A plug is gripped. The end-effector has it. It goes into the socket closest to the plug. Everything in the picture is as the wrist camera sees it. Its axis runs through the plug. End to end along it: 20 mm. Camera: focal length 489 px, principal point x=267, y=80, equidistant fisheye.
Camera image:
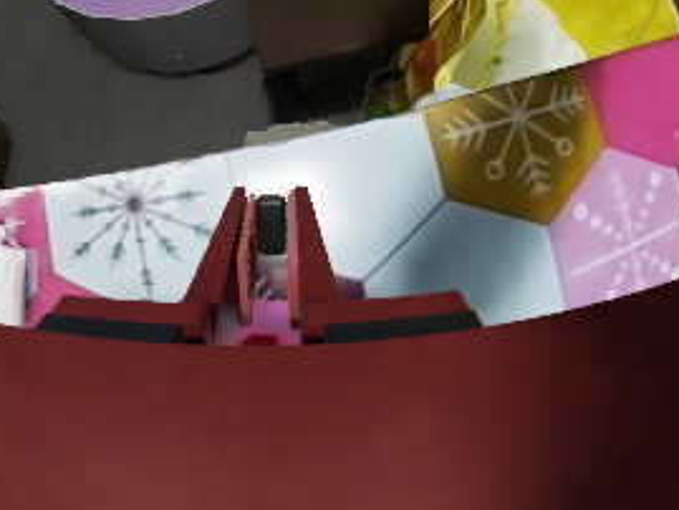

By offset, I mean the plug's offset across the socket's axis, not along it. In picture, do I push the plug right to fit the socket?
No
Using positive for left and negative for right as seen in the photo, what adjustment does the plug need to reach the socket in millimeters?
+4.9 mm
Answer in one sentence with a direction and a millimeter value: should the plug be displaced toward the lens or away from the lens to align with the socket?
It should be displaced 3.5 mm away from the lens.
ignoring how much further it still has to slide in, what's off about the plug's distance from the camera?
it's too close
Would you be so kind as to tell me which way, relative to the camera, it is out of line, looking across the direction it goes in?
Toward the camera
